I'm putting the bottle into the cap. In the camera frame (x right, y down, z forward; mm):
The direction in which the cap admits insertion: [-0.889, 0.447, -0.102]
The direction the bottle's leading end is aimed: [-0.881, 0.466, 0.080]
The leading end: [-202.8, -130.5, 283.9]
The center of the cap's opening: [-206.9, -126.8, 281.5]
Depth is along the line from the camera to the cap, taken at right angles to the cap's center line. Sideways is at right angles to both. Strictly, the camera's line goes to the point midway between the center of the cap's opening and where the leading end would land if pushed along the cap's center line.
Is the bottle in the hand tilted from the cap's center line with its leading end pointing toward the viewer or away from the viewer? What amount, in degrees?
Away, 8°
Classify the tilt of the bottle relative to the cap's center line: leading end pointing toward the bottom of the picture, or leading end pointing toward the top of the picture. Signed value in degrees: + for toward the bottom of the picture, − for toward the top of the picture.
7
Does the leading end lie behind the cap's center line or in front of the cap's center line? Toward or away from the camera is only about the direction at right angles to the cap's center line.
Behind
